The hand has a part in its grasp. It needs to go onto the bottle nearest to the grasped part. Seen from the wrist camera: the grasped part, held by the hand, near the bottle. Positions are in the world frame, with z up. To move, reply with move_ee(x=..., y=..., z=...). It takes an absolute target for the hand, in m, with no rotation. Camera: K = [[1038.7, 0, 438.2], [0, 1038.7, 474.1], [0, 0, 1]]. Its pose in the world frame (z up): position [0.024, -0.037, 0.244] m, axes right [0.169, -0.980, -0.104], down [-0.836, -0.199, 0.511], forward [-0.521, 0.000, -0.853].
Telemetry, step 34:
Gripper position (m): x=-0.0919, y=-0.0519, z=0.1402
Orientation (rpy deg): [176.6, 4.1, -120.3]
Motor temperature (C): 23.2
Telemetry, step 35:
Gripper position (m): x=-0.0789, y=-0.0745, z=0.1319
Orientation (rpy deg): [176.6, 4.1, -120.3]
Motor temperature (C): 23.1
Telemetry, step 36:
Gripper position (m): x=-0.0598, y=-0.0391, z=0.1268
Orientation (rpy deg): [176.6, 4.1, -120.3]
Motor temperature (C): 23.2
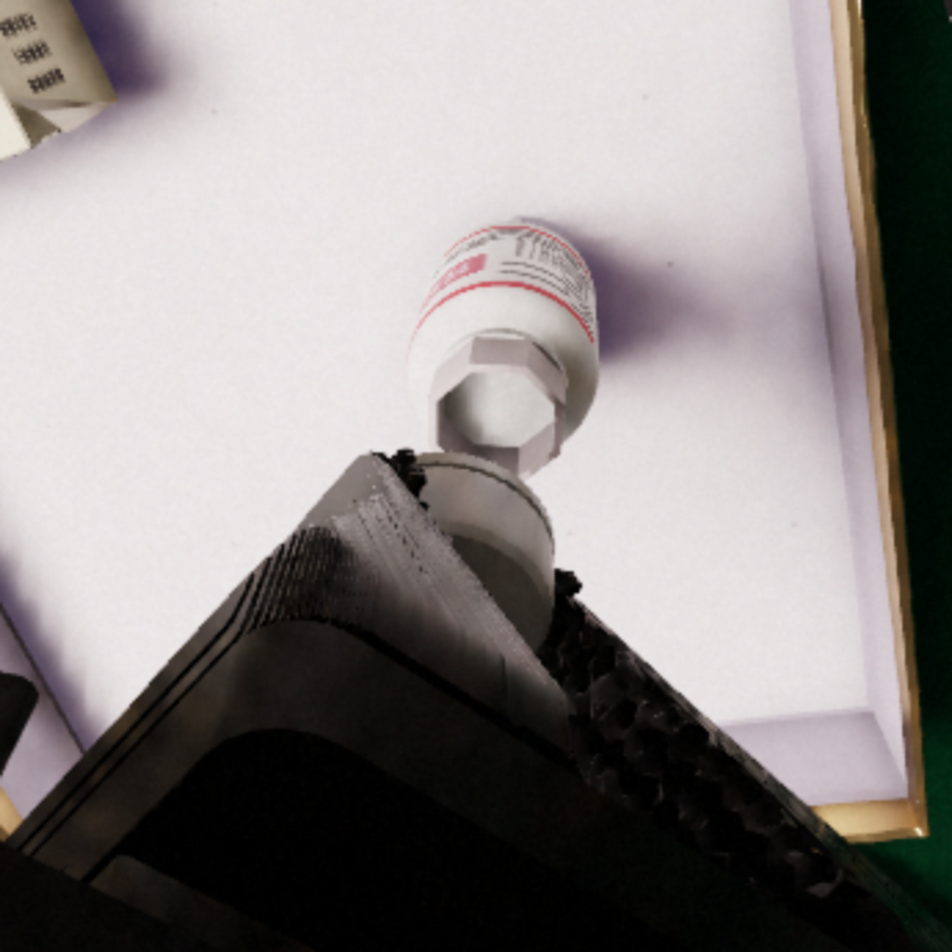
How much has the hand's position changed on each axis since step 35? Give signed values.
x=0.0191, y=0.0354, z=-0.0051

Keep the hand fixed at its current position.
move_ee(x=-0.0598, y=-0.0391, z=0.1268)

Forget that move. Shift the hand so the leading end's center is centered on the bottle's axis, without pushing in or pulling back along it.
move_ee(x=-0.0614, y=-0.0442, z=0.1268)
